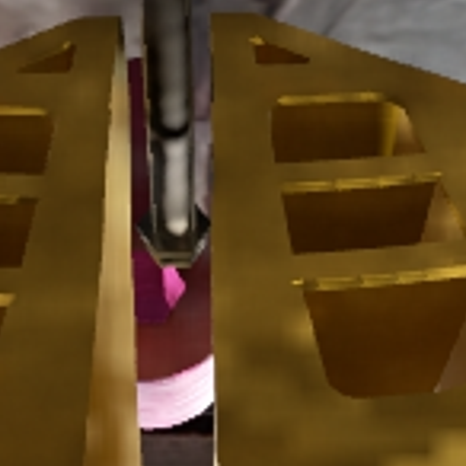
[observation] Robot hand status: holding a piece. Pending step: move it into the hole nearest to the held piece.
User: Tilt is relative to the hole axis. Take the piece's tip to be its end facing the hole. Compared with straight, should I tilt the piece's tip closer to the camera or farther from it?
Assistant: Farther from the camera.
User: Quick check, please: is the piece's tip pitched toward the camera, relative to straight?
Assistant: Yes
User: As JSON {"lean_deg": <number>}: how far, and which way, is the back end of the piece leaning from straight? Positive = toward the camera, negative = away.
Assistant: {"lean_deg": -16.4}
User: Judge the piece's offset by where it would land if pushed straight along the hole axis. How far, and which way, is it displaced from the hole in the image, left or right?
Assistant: 4 mm right
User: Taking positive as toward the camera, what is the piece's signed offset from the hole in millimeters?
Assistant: -1 mm
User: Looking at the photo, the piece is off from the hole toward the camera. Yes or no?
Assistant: No
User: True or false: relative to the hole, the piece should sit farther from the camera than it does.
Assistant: False
